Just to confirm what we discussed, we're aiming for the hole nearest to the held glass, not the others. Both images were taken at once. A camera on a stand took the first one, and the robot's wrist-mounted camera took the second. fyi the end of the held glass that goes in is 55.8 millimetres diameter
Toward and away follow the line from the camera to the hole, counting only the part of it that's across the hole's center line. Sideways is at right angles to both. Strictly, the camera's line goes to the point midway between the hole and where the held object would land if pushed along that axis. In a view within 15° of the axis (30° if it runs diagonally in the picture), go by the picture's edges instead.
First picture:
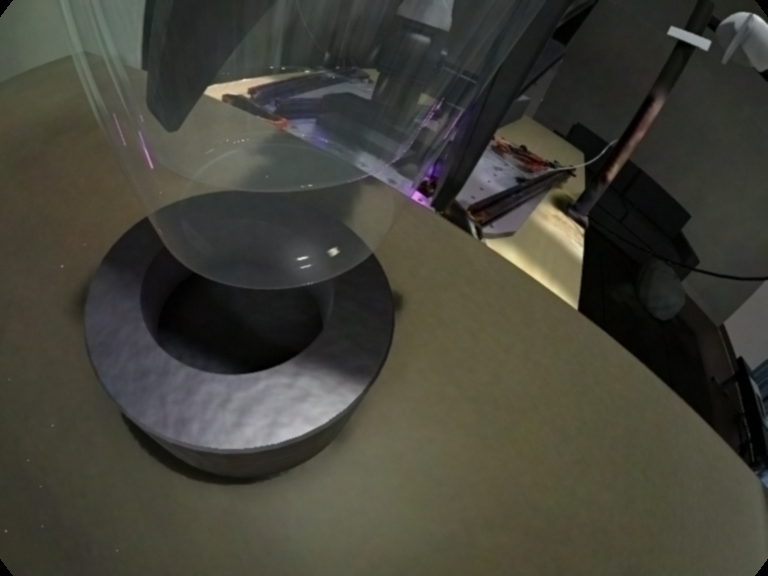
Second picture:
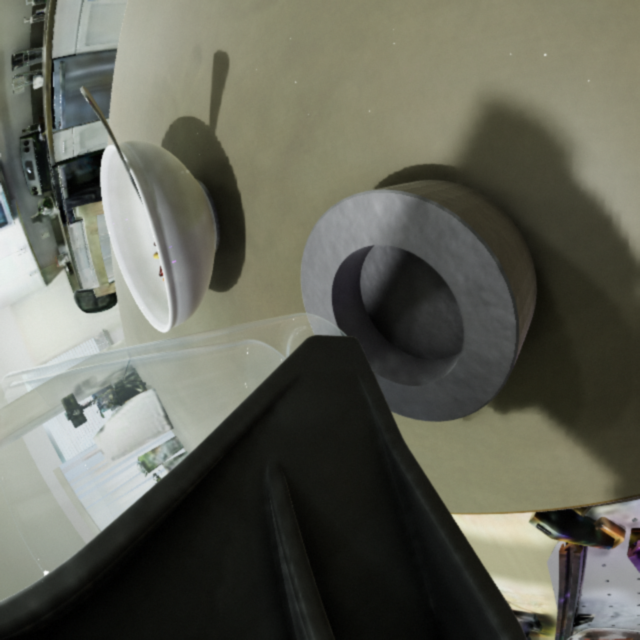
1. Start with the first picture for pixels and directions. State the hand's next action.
Tilt the held glass's back end 5 deg to the right and 5 deg further from the camera, pivoting on its leading end. Move the held glass 9 mm to the left and 4 mm further from the camera. Then slide it straight in.
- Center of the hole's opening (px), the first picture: (235, 281)
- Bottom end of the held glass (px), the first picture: (275, 193)
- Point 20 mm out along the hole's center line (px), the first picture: (233, 226)
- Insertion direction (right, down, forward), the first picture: [-0.29, 0.64, 0.71]
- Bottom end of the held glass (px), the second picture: (325, 384)
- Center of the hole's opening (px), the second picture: (390, 320)
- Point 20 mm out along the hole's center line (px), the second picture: (358, 347)
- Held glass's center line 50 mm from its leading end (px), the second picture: (185, 462)
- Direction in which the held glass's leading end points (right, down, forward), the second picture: [0.74, -0.33, 0.59]
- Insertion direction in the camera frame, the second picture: [0.67, -0.42, 0.61]
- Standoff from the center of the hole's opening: 32 mm
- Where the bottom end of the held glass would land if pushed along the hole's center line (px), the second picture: (381, 338)
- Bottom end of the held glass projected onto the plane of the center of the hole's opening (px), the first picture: (267, 293)
